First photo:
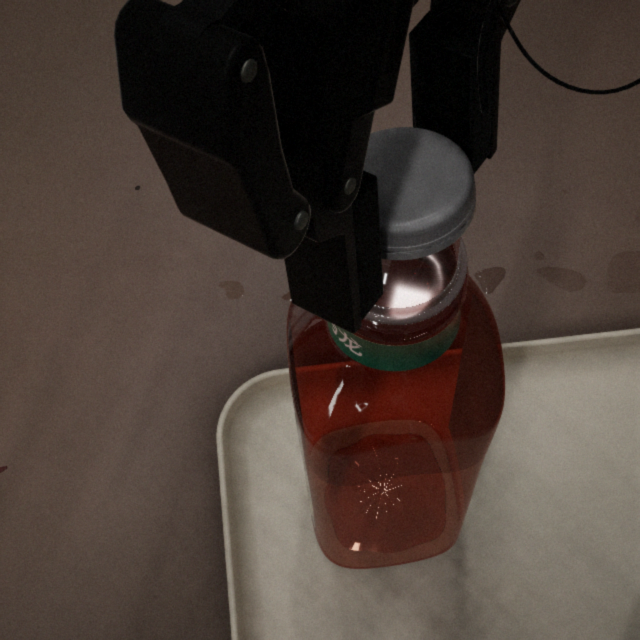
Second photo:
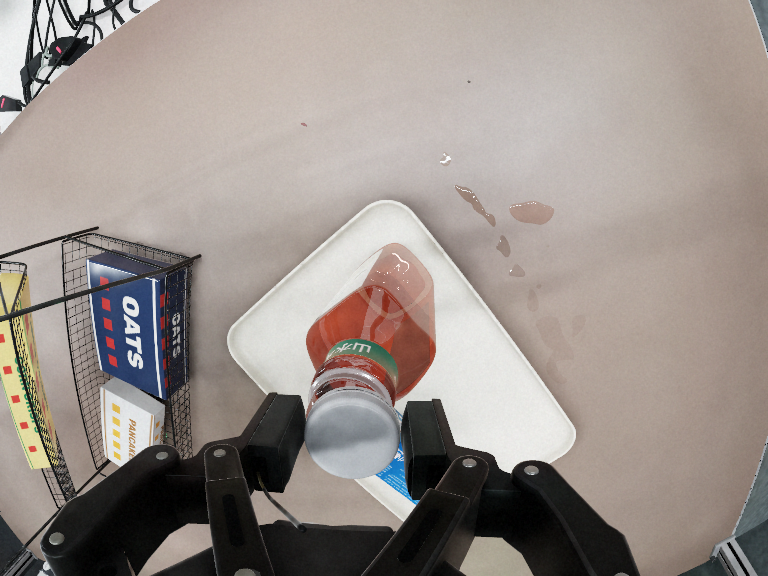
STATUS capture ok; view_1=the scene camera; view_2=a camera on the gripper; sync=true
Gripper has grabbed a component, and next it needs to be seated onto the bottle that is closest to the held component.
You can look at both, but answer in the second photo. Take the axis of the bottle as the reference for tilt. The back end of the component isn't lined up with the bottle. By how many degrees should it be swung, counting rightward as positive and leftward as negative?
-3°
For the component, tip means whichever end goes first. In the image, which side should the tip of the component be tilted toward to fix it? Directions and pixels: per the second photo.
Right
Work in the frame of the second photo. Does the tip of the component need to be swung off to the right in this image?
Yes.
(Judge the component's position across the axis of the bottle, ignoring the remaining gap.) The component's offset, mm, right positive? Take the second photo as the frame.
4.8 mm
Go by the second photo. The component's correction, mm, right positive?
-4.8 mm
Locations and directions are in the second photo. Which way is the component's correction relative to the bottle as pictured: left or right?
Left
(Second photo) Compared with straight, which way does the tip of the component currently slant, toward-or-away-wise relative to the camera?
Away from the camera
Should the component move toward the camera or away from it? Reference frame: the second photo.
away
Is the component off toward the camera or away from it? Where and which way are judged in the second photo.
toward
